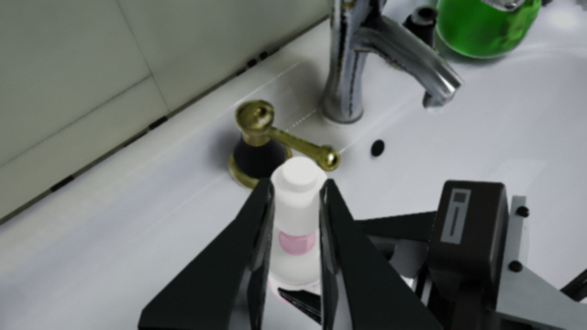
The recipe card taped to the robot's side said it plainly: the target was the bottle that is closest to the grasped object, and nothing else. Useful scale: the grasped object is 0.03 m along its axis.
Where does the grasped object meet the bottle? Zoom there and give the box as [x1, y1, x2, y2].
[250, 160, 390, 300]
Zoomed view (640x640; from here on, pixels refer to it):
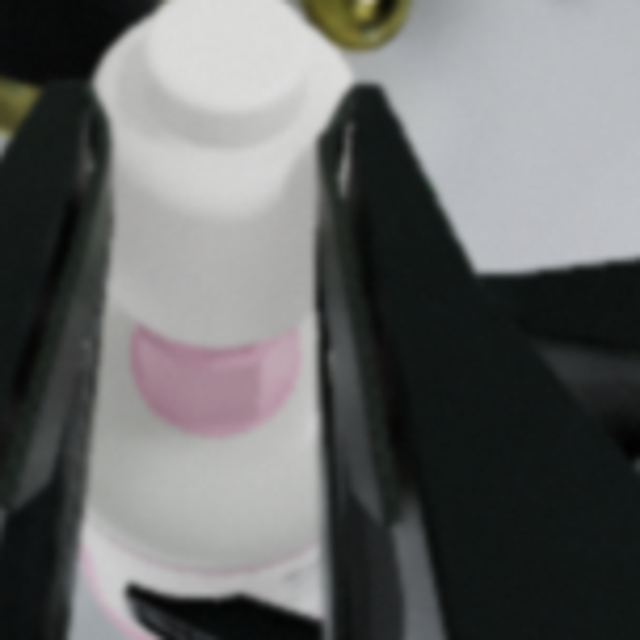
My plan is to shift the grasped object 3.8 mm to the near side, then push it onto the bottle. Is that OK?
No. That move goes the wrong way. Tilt the grasped object's back end 11° to the near side, pivoting on its leading end. Shift the grasped object 3.8 mm to the far side. Then push it straight on.
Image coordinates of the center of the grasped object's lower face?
[218, 238]
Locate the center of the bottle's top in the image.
[213, 293]
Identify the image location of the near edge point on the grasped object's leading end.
[222, 348]
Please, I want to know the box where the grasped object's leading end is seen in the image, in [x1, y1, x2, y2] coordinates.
[94, 139, 342, 347]
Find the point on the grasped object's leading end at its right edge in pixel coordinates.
[342, 238]
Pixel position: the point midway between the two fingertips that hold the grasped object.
[223, 153]
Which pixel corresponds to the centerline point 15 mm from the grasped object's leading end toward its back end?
[222, 145]
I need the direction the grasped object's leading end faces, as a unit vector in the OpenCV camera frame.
[-0.01, 0.64, 0.76]
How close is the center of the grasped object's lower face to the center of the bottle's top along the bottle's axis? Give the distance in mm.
24.3 mm
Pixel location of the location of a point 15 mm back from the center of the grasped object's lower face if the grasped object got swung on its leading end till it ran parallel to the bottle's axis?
[217, 172]
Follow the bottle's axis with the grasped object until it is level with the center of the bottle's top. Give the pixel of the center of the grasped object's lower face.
[220, 326]
